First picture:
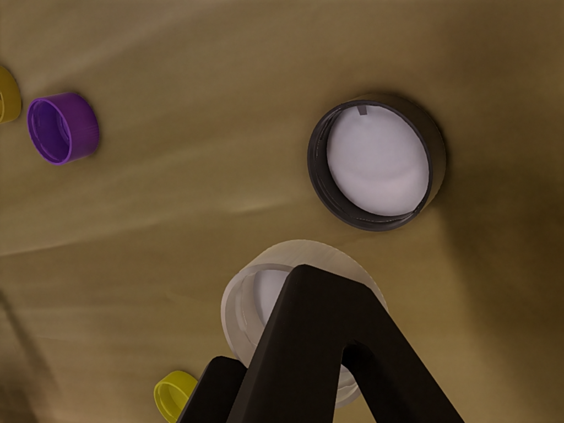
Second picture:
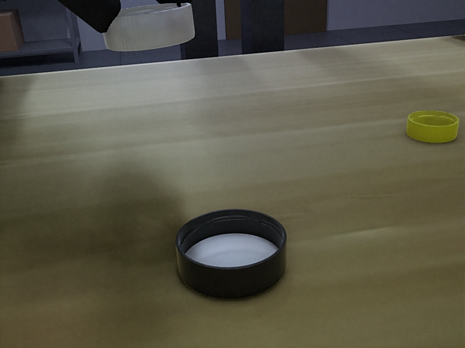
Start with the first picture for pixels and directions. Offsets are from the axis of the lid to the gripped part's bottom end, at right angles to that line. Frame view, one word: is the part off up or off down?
down
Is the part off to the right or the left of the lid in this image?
The right
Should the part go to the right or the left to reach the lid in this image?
The left
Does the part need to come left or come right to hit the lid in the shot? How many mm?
Left, 24.4 mm
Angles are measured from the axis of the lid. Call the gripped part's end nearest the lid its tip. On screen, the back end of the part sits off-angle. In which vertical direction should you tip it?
Up
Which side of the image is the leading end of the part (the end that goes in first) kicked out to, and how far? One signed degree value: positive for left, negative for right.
4°
